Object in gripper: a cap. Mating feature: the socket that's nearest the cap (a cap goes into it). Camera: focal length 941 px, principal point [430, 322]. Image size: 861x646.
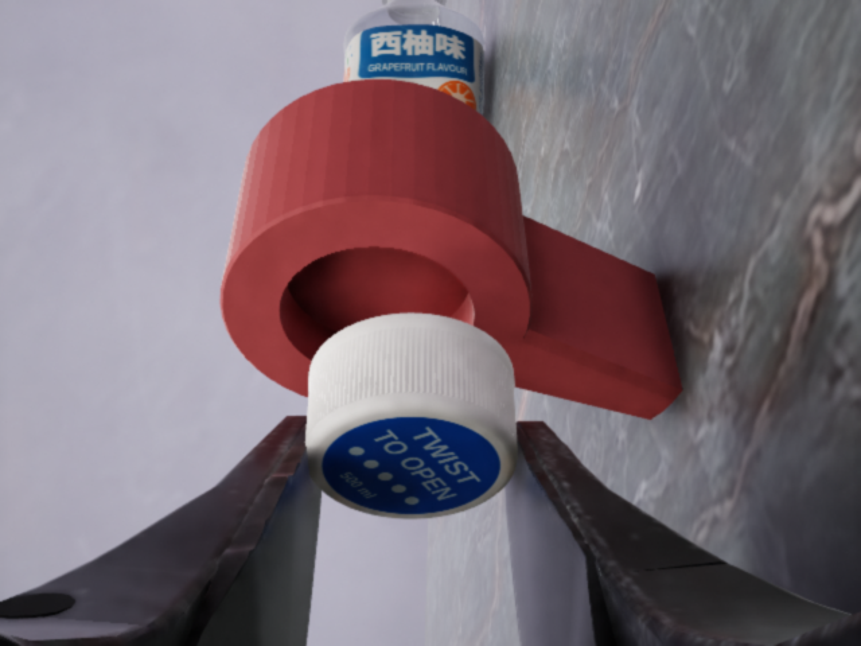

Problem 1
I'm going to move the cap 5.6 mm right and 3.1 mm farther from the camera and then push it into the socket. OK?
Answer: Not yet. That move goes the wrong way. Move the cap 5.6 mm left and 3.1 mm farther from the camera. Then guide it straight in.
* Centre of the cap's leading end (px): [411, 380]
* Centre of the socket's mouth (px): [377, 318]
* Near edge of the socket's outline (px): [377, 246]
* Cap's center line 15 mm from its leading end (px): [411, 465]
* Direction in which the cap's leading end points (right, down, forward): [-0.01, -0.75, 0.66]
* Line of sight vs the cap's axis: 52°
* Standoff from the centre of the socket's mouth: 15.4 mm
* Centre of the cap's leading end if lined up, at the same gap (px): [374, 392]
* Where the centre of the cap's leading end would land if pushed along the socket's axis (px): [411, 305]
